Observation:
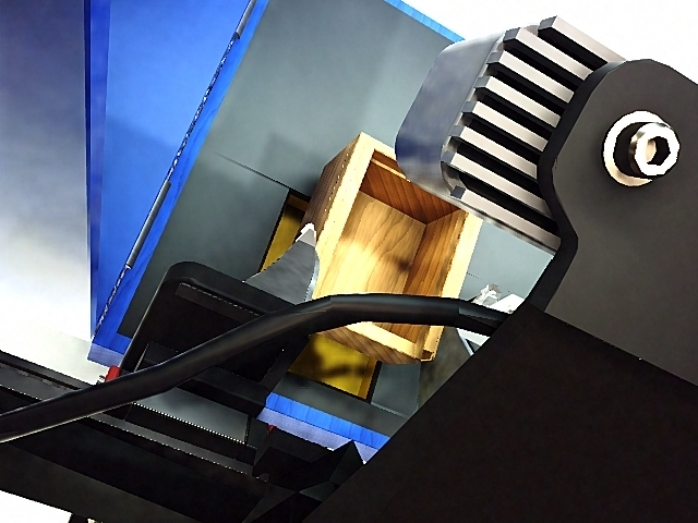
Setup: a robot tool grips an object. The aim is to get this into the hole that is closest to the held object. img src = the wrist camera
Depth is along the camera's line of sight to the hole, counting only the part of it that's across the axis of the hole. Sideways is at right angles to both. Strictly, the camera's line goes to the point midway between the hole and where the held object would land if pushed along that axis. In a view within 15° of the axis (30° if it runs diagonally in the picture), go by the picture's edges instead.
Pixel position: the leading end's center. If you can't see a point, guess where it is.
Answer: (356, 264)
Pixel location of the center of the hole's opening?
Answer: (329, 294)
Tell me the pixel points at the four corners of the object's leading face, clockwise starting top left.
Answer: (324, 165), (436, 223), (388, 364), (264, 310)
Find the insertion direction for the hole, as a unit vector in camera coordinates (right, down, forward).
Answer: [-0.39, 0.24, 0.89]
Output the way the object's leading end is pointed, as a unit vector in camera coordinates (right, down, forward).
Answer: [-0.36, 0.16, 0.92]
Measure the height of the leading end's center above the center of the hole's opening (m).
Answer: 0.003 m
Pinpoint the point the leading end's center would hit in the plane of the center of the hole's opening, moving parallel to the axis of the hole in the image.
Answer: (353, 266)
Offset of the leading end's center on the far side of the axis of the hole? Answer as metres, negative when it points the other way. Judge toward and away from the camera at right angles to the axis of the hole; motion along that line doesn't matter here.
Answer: 0.013
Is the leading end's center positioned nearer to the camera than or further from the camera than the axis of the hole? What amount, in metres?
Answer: Further, 0.013 m
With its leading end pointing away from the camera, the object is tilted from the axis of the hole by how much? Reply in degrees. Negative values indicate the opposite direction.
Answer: 4.3
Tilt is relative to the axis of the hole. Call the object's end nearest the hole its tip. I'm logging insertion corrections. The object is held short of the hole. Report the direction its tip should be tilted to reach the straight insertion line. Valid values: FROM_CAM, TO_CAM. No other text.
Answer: TO_CAM
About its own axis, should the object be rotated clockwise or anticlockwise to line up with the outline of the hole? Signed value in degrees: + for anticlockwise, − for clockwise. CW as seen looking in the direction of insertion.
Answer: 1.0
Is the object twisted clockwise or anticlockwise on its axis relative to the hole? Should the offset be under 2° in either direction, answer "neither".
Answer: neither
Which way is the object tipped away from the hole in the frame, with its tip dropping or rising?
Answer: rising
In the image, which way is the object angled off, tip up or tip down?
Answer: Tip up
